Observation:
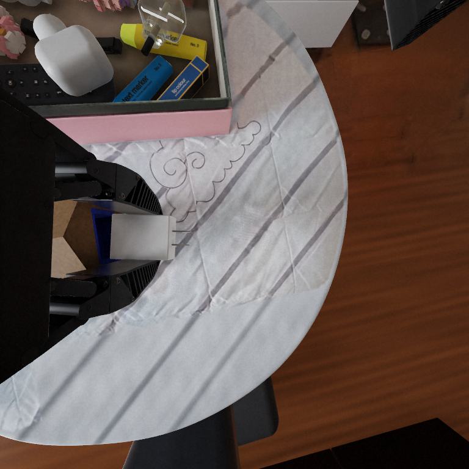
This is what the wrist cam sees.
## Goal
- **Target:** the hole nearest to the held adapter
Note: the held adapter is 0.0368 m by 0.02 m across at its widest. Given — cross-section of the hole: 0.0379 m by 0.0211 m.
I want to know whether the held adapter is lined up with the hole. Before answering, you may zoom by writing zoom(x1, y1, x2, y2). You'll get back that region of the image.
zoom(80, 170, 220, 310)
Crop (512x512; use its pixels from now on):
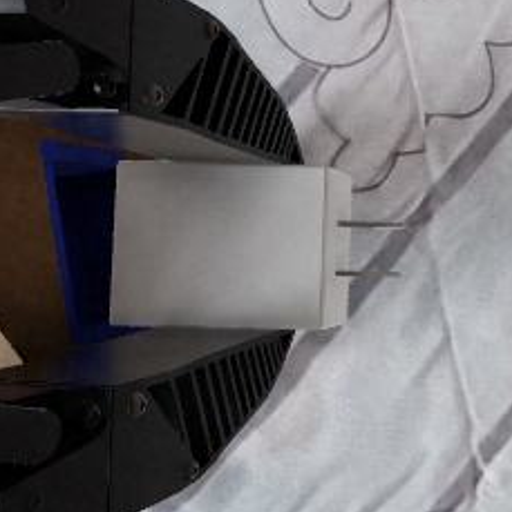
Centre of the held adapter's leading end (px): (136, 243)
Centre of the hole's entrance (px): (99, 242)
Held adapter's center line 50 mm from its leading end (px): (351, 248)
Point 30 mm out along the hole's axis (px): (218, 220)
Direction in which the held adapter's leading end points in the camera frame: [-1.00, -0.02, -0.02]
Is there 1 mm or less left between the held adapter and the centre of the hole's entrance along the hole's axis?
No
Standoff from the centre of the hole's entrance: 8.8 mm
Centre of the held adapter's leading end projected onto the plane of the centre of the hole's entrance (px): (101, 249)
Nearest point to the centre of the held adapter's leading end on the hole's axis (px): (133, 235)
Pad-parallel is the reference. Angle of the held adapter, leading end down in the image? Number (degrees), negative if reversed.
+1.2
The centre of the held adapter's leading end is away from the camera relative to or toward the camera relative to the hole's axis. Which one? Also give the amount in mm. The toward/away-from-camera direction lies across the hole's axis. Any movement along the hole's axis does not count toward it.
Away, 0.1 mm
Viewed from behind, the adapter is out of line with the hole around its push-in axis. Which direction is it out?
Clockwise
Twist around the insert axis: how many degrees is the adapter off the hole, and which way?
1.8°, clockwise
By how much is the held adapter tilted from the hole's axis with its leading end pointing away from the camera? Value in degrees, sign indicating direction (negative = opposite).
-6.3
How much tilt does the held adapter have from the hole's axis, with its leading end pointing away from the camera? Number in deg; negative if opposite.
-6.3
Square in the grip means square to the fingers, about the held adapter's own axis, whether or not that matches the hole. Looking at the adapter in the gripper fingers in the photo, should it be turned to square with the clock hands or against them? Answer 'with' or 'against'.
against
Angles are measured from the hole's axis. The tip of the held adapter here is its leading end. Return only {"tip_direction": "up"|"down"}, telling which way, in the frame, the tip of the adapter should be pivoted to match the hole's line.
{"tip_direction": "down"}
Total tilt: 13.4 degrees
